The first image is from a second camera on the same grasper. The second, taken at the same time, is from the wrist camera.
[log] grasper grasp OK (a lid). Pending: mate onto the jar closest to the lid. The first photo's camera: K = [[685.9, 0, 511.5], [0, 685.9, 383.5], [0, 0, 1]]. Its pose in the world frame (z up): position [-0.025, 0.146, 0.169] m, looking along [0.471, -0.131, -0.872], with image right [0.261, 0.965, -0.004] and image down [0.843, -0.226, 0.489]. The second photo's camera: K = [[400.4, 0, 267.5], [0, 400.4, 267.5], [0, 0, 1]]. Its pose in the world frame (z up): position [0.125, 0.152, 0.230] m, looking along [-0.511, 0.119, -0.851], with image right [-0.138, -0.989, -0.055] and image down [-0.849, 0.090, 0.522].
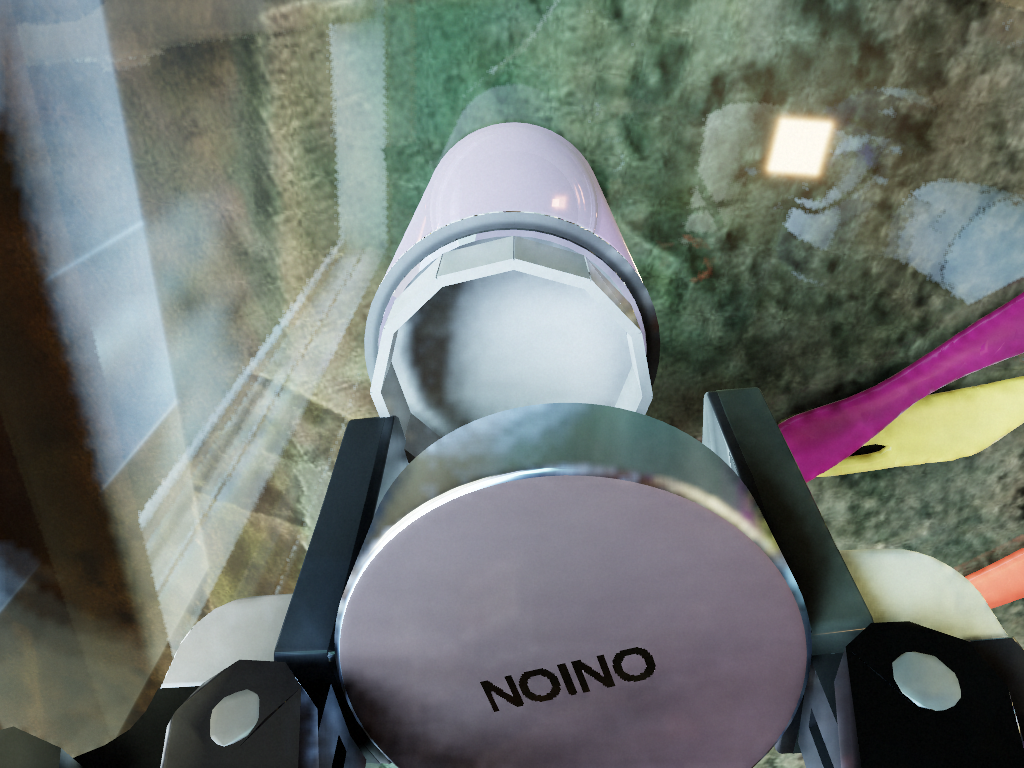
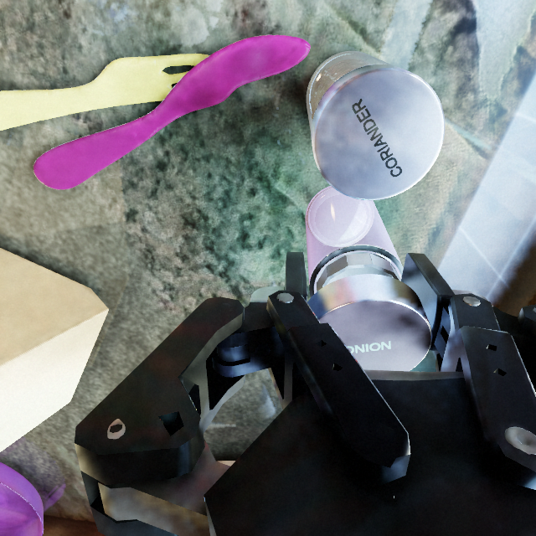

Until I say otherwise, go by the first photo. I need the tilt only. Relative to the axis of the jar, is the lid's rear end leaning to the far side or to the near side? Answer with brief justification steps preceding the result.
If it were straight, the lid would be seen about 46° from end-on
It's seen about 40° from end-on
Its rear end leans 46 - 40 = 6° to the near side, so its leading end points to the far side
Answer: Near side

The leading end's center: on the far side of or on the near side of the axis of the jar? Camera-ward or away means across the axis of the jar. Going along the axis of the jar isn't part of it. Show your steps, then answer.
The first photo: leading end at x=565, y=584, jar at x=512, y=394
The second photo: leading end at x=360, y=320, jar at x=360, y=301
Let g be the gap along the axis, d the offset away from the first photo's camera, and s the offset to the right in the first photo
s ≈ 5.4 mm
In the first photo it looks 20.4 mm out along the axis: 0.5 g + 0.86 d - 0.05 s = 20.4
In the second photo it looks 6.8 mm out along the axis: 0.6 g - 0.74 d - 0.29 s = 6.8
Solving: g = 25.4 mm, d = 9.3 mm
Answer: Far side

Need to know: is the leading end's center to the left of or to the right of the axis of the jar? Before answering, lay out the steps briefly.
Leading end at x=565, y=584, jar at x=512, y=394
Gap along the axis ≈ 25.2 mm
Pushed straight on, it lands at x=553, y=450
Its miss has a component of 39.3 px right
Scale that way ≈ 7.33 px/mm
Offset = 39.3 / 7.33 = 5.4 mm
Answer: Right

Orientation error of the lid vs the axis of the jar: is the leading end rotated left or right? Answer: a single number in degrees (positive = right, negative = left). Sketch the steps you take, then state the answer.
Leading end at x=565, y=584
10 mm back along its center line: x=567, y=654
If it were straight, that would be at x=572, y=662
The difference has a component of 4.0 px left
At about 10.58 px/mm, that's 4.0 / 10.58 = 0.4 mm
Its rear end leans asin(0.4 / 10) = 2° that way, so its leading end points right
Answer: 2
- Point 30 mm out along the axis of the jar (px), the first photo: x=510, y=553
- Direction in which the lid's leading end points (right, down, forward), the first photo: [0.05, -0.40, 0.92]
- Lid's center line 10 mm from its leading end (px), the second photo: x=365, y=341
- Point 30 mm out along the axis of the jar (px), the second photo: x=372, y=350
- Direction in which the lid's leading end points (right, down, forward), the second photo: [0.02, -0.61, 0.79]
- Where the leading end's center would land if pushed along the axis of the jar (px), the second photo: x=352, y=282

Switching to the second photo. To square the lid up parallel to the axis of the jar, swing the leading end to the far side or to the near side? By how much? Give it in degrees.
Far side, 6 degrees

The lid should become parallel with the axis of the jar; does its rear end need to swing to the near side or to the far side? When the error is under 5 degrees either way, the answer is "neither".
Near side
